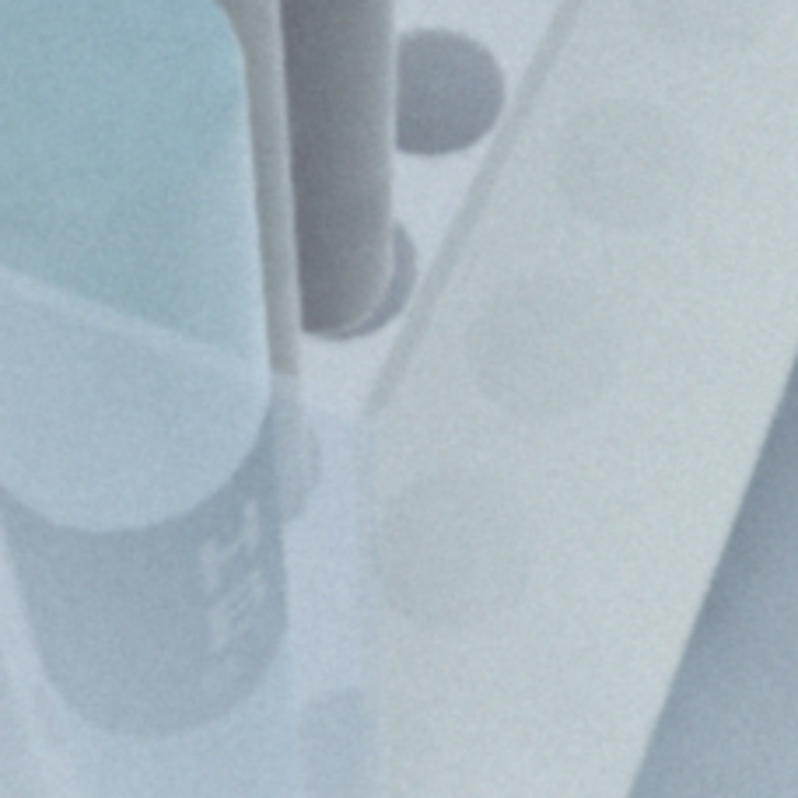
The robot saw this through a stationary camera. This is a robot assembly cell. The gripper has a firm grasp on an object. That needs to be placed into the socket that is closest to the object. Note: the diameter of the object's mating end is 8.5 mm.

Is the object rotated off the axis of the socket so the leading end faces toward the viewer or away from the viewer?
toward

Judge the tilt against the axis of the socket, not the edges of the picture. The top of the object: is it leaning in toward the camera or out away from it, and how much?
Out away from the camera, 6 degrees

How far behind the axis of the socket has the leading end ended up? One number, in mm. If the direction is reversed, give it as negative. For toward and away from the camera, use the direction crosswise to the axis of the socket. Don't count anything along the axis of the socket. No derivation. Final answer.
-2.6

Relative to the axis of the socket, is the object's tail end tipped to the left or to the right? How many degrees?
right, 1°

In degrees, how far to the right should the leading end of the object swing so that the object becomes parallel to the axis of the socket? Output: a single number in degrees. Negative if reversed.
1

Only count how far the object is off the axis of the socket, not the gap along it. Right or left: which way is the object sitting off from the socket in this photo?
left

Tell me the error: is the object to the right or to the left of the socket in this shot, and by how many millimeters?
To the left, 1.2 millimeters
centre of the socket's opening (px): (339, 268)
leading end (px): (320, 282)
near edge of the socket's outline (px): (342, 340)
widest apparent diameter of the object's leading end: 144 px
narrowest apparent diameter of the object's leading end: 119 px
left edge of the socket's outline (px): (258, 274)
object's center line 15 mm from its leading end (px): (317, 132)
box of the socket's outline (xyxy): [259, 198, 418, 341]
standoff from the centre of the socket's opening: 3.3 mm
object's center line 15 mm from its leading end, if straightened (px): (314, 156)
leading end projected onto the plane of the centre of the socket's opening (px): (321, 308)
